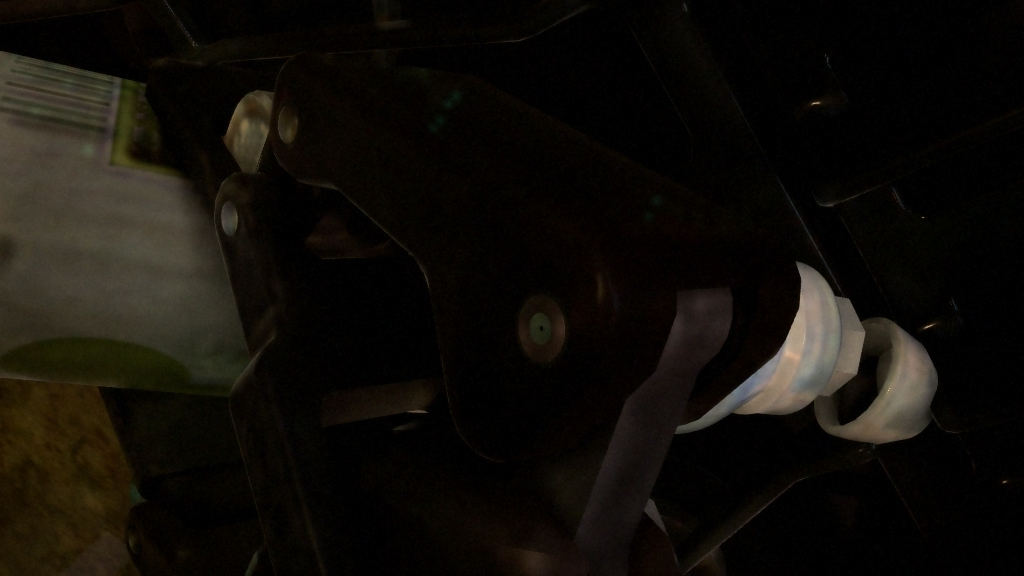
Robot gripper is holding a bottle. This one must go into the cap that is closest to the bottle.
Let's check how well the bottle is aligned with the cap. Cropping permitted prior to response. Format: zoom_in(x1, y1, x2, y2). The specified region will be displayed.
zoom_in(720, 220, 980, 480)
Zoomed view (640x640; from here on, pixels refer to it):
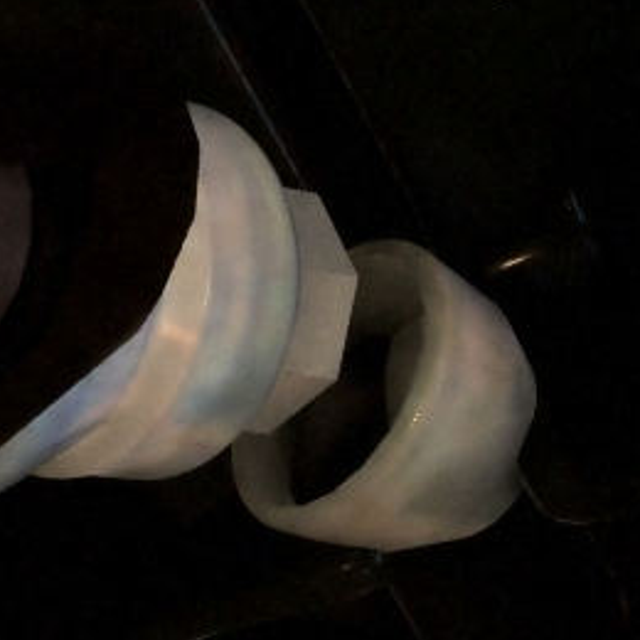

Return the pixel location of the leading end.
[257, 305]

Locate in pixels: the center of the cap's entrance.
[328, 379]

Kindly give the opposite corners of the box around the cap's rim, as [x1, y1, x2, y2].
[240, 254, 424, 506]

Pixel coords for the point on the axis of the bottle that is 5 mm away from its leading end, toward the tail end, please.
[219, 299]

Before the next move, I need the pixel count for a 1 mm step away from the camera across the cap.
5.4

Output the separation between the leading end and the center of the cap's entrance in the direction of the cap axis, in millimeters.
8.5

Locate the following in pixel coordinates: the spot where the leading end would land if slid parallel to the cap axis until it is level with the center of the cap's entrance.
[326, 339]

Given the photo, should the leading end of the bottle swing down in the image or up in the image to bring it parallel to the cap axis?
down

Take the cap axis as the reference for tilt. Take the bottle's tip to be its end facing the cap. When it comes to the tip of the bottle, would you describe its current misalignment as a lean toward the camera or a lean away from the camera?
Away

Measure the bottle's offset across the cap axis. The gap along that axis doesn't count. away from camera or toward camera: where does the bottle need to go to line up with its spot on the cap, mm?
toward camera, 3.7 mm

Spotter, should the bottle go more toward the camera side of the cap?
Yes
